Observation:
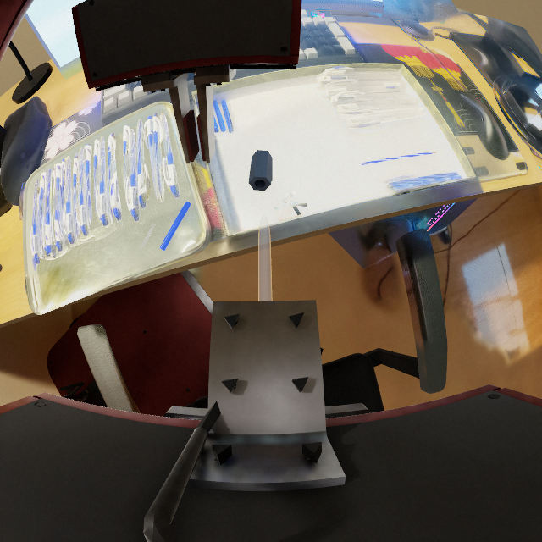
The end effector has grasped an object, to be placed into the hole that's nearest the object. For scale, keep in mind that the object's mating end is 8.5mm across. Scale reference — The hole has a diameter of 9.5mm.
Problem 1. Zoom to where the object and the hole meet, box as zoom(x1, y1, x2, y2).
zoom(220, 150, 320, 250)
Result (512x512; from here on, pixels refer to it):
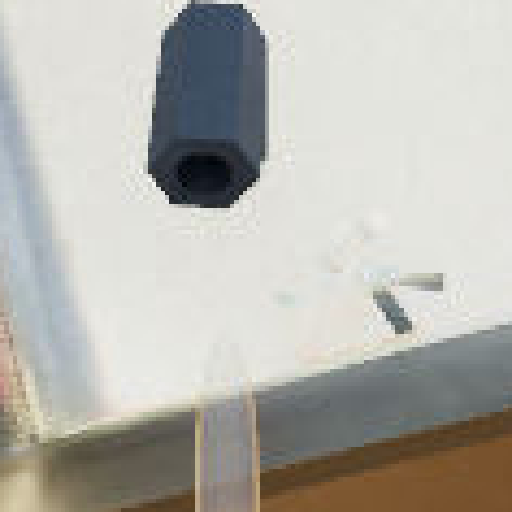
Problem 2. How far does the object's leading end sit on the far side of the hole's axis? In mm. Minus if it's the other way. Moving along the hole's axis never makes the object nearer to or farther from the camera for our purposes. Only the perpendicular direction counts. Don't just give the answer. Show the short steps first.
Leading end at [225, 340], hole at [203, 174]
Gap along the axis ≈ 32.5 mm
Pushed straight in, it lands at [234, 183]
Its miss has a component of 7.4 px to the far side
Scale that way ≈ 4.28 px/mm
Offset = 7.4 / 4.28 = 1.7 mm
Answer: 1.7
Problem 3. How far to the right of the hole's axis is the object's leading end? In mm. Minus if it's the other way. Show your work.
Leading end at [225, 340], hole at [203, 174]
Gap along the axis ≈ 32.5 mm
Pushed straight in, it lands at [234, 183]
Its miss has a component of 32.2 px right
Scale that way ≈ 6.22 px/mm
Offset = 32.2 / 6.22 = 5.2 mm
Answer: 5.2
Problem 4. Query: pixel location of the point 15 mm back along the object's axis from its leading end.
[226, 423]
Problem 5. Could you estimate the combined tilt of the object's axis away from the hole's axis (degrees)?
3°
